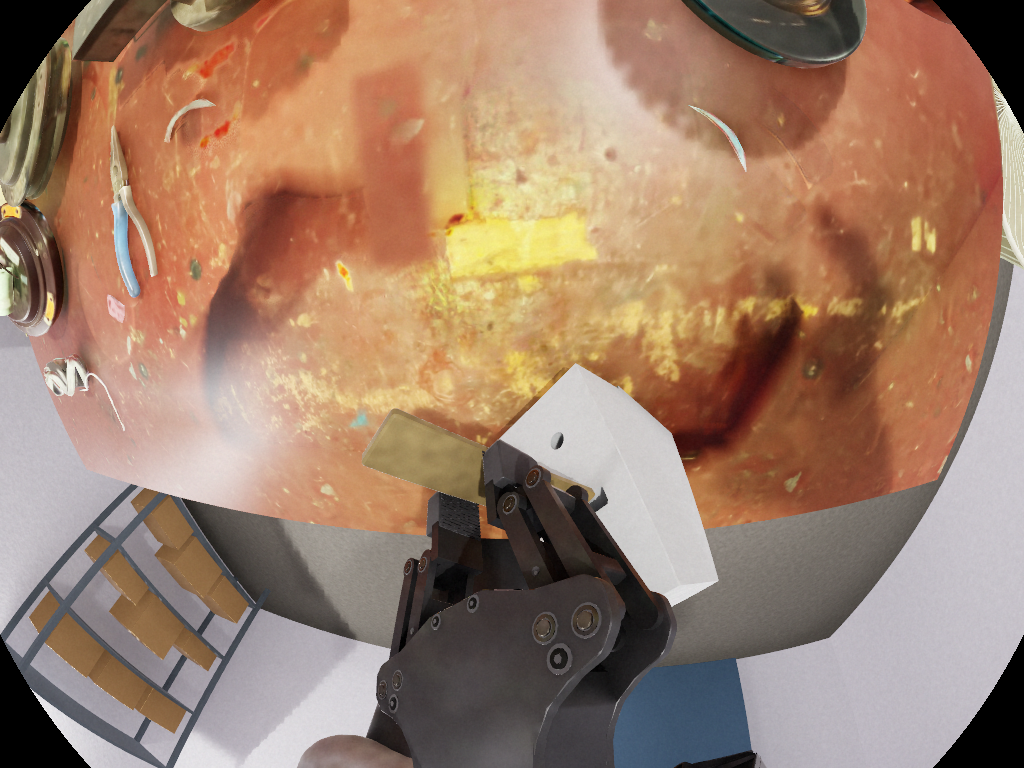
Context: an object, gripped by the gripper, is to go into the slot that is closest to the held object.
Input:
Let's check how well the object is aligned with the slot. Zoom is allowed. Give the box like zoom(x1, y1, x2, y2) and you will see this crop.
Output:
zoom(370, 330, 660, 620)
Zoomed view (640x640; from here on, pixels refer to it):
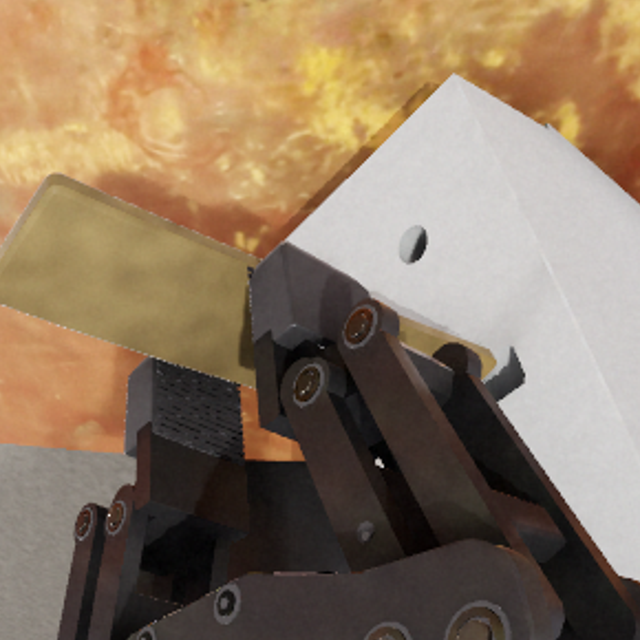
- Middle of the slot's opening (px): (469, 397)
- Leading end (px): (458, 393)
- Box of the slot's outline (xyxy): [416, 341, 527, 450]
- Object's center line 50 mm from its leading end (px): (266, 330)
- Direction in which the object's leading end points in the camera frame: [0.74, 0.41, 0.54]
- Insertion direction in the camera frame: [0.76, 0.35, 0.55]
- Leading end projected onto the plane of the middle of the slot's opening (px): (463, 394)
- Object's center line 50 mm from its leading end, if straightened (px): (260, 346)

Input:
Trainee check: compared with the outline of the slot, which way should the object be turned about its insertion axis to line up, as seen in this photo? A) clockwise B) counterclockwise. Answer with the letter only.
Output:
A

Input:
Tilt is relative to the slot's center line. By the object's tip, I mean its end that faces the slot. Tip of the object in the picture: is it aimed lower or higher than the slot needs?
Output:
lower

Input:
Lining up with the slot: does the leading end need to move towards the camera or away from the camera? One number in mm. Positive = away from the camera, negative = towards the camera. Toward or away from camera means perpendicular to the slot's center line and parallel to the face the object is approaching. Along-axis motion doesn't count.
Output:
-1.8

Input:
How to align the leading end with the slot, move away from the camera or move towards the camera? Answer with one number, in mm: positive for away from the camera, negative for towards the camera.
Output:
-1.8

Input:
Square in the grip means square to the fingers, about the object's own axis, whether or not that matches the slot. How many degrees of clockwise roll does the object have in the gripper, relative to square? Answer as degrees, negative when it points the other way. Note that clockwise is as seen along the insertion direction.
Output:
-10
